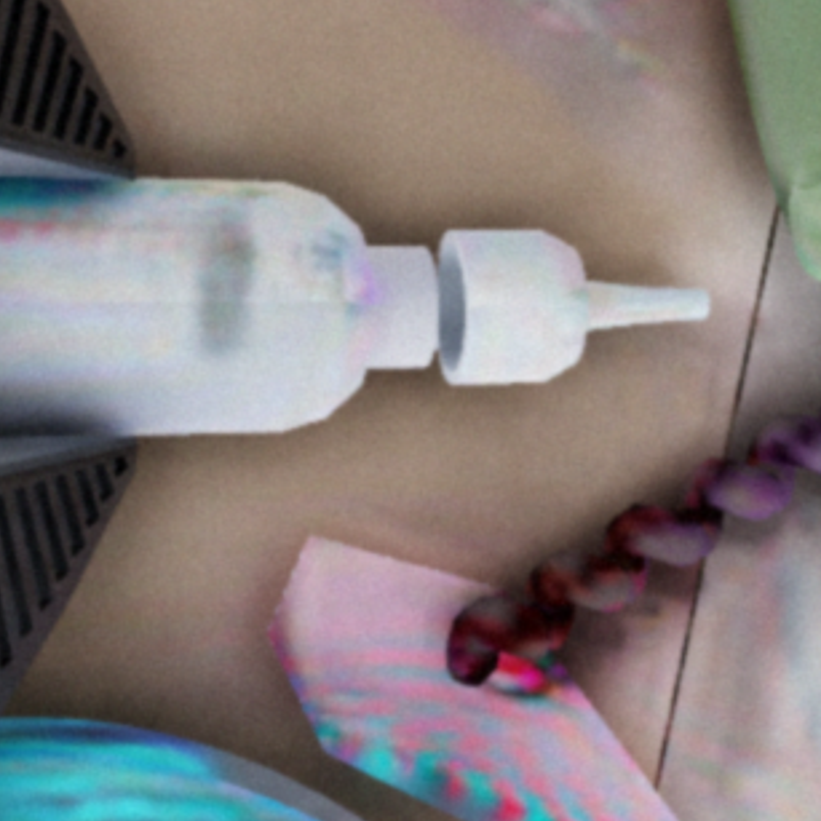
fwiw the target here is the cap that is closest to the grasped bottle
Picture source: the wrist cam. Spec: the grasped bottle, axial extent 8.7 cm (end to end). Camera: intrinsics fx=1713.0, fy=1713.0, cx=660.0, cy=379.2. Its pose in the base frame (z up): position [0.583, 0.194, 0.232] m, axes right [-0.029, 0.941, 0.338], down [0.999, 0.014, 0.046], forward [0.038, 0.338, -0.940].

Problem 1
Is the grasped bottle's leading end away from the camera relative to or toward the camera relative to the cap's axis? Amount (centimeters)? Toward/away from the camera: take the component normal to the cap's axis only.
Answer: away, 0.16 cm
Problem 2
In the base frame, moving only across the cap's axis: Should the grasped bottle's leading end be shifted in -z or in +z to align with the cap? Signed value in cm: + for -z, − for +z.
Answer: -0.16
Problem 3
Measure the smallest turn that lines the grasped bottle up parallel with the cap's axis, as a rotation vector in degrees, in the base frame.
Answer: [2, 0, 1]
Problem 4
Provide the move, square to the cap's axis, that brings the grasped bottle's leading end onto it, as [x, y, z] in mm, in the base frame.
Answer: [0.1, 0.0, 1.6]
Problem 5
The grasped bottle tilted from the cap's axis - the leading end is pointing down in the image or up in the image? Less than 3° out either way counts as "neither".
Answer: neither
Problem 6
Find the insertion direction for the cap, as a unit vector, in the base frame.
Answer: [-0.04, 1.00, 0.00]
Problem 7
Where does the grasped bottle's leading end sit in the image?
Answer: (423, 306)
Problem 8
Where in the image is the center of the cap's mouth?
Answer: (450, 307)
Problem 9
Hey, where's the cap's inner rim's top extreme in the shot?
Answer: (449, 241)
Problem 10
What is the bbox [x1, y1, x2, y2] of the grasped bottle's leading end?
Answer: [409, 246, 438, 367]
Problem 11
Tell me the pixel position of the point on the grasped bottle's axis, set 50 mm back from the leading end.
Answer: (7, 306)
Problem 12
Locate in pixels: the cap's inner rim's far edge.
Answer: (436, 307)
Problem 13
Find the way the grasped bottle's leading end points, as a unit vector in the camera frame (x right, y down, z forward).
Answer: [0.93, -0.02, 0.37]
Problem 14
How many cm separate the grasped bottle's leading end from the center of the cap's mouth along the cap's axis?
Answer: 0.31 cm
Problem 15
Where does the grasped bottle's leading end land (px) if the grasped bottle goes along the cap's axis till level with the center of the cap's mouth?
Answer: (447, 306)
